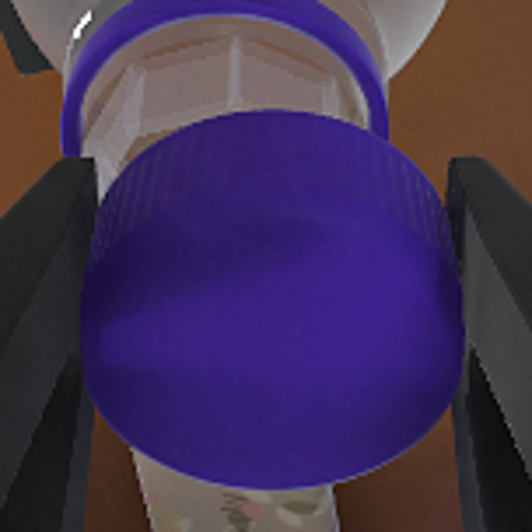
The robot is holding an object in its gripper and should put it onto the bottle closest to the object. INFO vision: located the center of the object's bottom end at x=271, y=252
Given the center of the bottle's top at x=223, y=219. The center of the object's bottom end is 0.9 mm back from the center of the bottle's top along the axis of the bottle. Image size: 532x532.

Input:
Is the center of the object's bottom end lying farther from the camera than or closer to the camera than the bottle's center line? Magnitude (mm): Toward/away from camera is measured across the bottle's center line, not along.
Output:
2.8 mm farther

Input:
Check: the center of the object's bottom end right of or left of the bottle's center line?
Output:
right

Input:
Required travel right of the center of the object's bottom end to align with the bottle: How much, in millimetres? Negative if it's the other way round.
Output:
-3.9

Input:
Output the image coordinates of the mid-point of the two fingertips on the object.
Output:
x=272, y=215

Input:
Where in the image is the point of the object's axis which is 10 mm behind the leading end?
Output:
x=272, y=349

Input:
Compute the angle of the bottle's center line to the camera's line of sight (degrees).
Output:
43.3

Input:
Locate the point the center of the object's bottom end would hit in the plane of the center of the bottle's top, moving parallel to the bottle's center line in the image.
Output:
x=271, y=244

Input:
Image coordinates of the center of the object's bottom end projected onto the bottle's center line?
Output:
x=223, y=227

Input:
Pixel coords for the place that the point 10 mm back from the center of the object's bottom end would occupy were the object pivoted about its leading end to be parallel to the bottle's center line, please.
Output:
x=273, y=350

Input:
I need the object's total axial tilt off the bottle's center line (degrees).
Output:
1.1
